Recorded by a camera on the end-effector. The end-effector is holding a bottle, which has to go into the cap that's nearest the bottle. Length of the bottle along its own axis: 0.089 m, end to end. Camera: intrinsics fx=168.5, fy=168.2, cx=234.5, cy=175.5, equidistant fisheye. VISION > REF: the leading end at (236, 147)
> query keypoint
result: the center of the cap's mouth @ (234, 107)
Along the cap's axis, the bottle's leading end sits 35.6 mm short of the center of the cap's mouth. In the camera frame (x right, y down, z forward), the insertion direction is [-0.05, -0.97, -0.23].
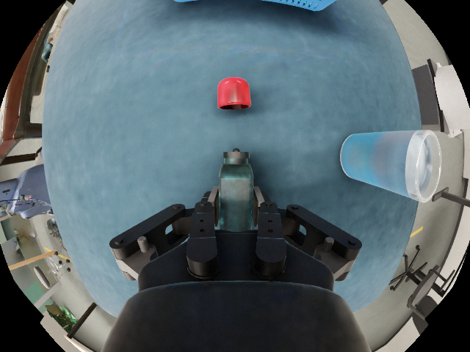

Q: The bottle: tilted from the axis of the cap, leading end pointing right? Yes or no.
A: Yes
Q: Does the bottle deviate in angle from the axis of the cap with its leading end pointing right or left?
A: Right
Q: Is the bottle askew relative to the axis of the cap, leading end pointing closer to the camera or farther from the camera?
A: Farther
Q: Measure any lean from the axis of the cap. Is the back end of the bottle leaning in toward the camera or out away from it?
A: toward
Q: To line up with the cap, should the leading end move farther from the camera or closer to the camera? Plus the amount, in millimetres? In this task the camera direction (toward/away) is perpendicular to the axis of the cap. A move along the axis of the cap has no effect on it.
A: Can't tell exactly from this view: probably between 14 mm closer and 6 mm farther. A closer look or another angle would help.
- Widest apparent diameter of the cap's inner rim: 29 px
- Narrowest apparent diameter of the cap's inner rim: 5 px
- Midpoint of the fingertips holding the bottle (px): (235, 198)
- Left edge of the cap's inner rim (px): (219, 107)
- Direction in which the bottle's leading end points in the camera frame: [0.01, -0.99, -0.11]
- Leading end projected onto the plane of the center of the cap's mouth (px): (234, 107)
